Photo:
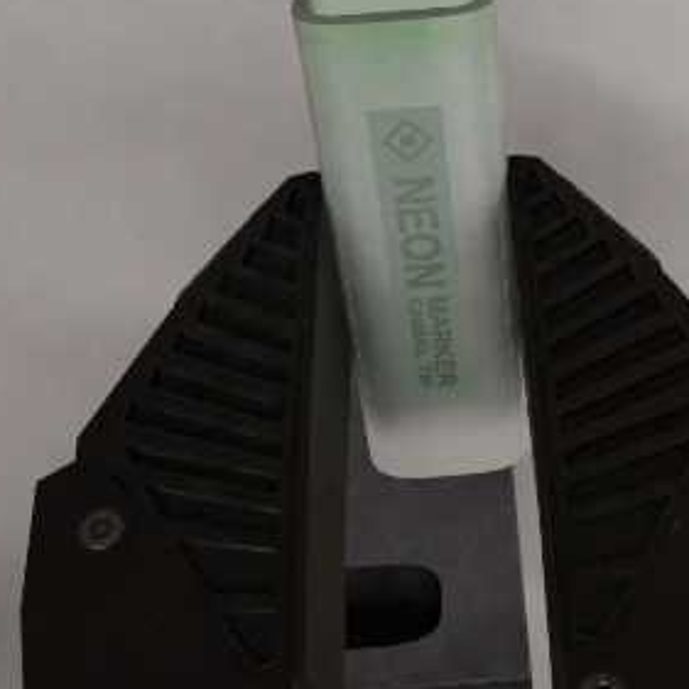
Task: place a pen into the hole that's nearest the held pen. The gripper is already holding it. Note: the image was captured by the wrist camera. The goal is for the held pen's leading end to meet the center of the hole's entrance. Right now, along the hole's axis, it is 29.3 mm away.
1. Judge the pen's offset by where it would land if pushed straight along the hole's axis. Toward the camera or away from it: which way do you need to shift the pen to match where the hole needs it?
Toward

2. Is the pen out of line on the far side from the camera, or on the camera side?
On the far side from the camera, 3.3 mm.

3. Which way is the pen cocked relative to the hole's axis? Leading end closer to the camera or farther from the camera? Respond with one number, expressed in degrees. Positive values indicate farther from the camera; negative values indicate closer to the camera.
0

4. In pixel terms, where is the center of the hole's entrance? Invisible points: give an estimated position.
(363, 606)

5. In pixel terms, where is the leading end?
(450, 447)

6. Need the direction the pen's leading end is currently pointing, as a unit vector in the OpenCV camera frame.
[0.06, 0.80, 0.60]

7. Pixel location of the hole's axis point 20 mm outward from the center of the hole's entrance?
(348, 523)

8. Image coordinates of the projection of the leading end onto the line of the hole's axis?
(340, 481)

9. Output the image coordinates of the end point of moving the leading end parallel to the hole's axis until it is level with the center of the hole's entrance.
(463, 572)

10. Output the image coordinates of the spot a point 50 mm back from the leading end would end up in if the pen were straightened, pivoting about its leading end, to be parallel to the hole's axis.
(421, 171)
